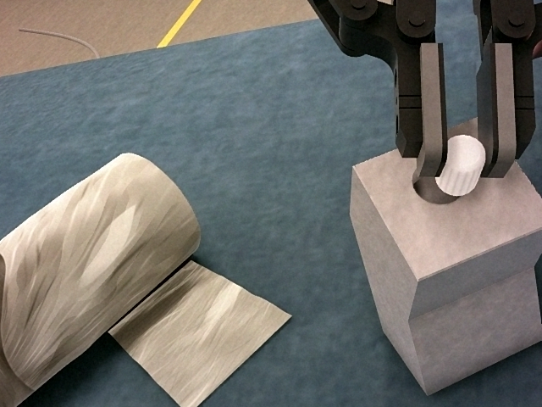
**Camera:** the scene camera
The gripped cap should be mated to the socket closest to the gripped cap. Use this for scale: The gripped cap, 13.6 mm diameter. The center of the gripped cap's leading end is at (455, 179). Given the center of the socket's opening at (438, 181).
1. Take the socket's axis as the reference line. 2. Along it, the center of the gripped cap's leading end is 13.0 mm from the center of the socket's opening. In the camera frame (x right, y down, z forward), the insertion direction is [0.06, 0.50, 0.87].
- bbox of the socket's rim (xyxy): [412, 159, 465, 204]
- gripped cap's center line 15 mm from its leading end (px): (462, 157)
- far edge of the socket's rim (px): (444, 160)
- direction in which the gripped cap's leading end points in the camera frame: [0.06, 0.42, 0.90]
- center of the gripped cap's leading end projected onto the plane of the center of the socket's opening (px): (449, 198)
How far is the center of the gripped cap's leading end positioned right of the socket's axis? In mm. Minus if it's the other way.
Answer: 5.1
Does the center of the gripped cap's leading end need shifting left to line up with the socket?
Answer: yes
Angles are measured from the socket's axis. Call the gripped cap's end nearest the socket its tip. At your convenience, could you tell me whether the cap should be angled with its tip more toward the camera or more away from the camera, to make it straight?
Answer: Toward
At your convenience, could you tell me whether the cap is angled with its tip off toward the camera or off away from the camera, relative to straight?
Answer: Away
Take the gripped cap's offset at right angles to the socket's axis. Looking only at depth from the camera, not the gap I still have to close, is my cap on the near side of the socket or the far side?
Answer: It's on the near side.
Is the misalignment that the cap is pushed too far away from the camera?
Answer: No
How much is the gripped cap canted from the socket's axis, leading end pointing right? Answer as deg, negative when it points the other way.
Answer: -1
